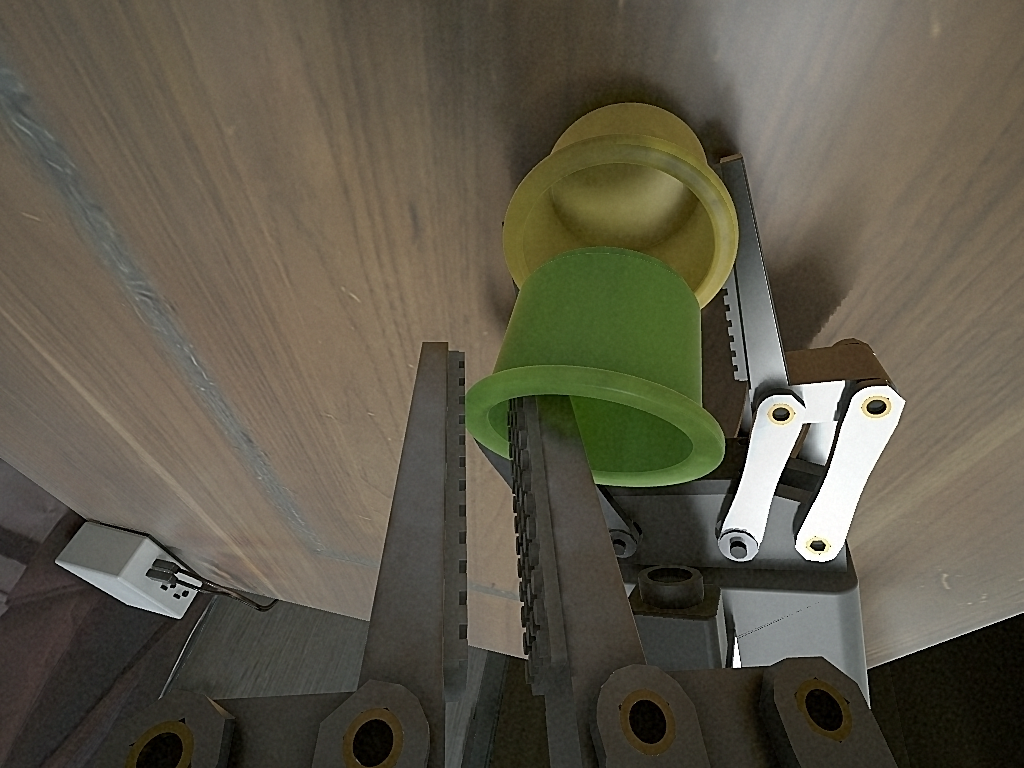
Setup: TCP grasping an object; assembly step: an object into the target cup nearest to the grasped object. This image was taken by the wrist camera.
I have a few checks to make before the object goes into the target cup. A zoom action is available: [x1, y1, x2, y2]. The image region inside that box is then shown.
[310, 70, 820, 580]
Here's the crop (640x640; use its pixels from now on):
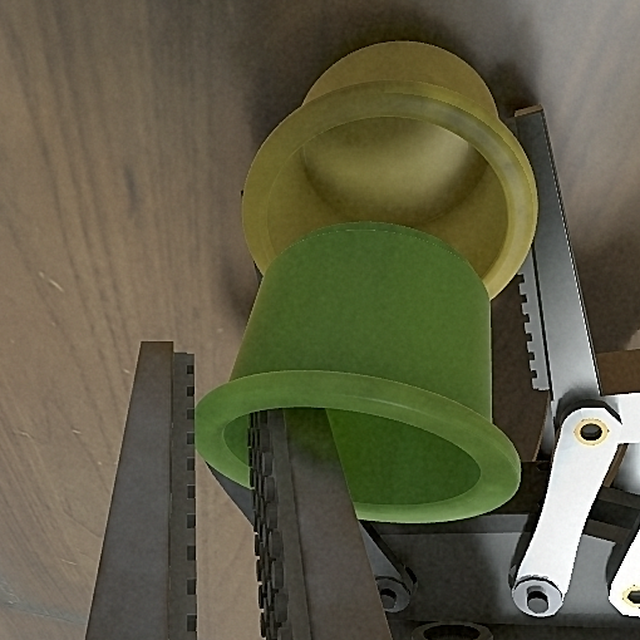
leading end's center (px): [373, 291]
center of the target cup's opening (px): [381, 233]
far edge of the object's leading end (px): [366, 345]
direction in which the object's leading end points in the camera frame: [0.21, -0.88, 0.44]
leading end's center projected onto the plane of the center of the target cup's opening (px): [380, 241]
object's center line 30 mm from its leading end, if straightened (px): [355, 423]

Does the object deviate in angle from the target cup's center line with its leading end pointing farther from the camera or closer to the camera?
closer

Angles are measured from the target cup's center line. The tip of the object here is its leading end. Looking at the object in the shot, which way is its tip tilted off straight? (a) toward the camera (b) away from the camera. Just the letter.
a

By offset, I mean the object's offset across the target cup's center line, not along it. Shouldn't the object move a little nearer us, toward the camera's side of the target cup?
Yes

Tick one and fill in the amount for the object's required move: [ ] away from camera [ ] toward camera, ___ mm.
Toward camera, 2 mm

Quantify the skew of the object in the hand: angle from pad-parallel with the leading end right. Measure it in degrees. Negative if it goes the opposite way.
14
